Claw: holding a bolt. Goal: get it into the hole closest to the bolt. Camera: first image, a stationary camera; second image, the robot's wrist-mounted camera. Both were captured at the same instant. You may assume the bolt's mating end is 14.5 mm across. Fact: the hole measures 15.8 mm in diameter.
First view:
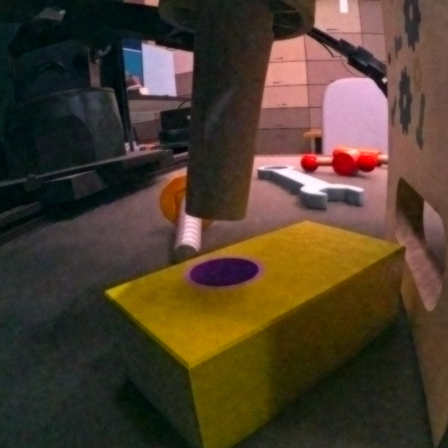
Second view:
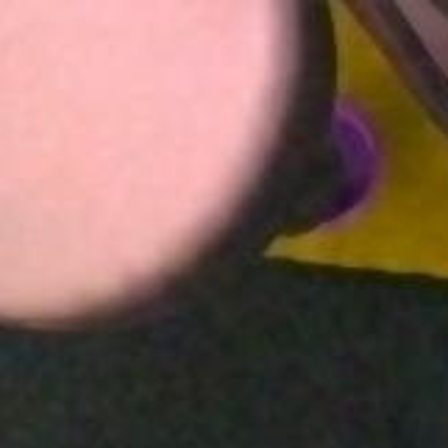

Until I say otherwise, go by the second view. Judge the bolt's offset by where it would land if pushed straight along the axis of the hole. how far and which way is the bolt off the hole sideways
1.8 mm left
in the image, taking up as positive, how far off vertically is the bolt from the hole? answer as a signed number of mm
-3.0 mm
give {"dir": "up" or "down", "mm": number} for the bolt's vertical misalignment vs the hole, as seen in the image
{"dir": "down", "mm": 3.0}
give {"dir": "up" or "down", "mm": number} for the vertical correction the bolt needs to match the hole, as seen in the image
{"dir": "up", "mm": 3.0}
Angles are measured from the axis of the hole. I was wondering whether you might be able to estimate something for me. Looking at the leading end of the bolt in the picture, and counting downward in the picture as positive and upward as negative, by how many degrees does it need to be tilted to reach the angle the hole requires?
-4°
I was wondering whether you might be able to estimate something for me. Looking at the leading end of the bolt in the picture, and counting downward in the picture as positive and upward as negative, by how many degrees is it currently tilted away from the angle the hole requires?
+4°
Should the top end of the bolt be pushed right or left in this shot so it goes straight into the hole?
Right.
